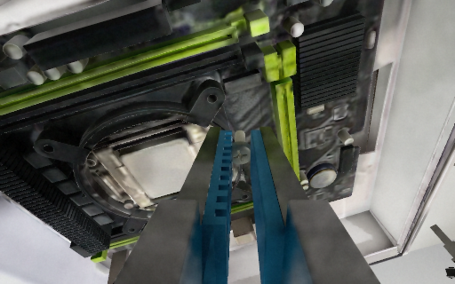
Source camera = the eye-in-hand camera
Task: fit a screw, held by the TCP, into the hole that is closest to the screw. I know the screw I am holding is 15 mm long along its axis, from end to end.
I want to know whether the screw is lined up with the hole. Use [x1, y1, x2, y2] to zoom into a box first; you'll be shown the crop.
[180, 60, 310, 190]
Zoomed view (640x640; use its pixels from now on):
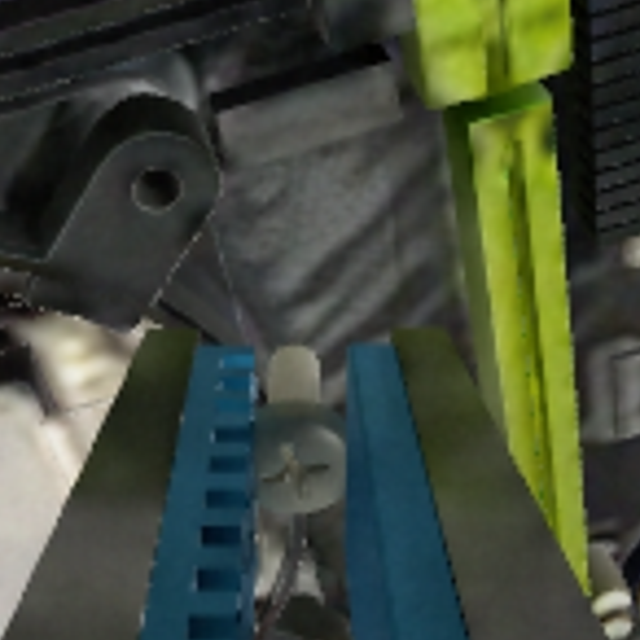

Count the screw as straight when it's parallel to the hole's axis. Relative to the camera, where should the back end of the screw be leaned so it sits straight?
Away from the camera

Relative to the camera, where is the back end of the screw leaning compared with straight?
Toward the camera

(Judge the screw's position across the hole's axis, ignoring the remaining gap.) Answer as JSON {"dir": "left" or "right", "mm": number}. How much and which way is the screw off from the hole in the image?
{"dir": "right", "mm": 7.0}

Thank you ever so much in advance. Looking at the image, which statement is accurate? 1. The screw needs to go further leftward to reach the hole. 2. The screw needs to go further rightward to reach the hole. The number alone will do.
1

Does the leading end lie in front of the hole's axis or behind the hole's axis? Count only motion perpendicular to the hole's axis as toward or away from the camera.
Behind

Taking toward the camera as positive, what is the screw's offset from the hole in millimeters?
-3.9 mm

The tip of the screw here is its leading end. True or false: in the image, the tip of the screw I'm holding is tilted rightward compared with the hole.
True

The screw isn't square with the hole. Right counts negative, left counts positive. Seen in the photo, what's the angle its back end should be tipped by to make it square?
-9°

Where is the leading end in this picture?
(294, 364)

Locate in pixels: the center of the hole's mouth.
(157, 190)

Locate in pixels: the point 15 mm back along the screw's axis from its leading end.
(294, 470)

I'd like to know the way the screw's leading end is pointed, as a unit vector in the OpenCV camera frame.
[0.04, -0.51, 0.86]

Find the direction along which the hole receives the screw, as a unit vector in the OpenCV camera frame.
[-0.17, -0.64, 0.75]

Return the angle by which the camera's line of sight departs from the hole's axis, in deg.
32°

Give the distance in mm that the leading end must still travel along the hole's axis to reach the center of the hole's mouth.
24.2 mm

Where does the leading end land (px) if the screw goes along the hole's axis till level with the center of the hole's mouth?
(240, 203)
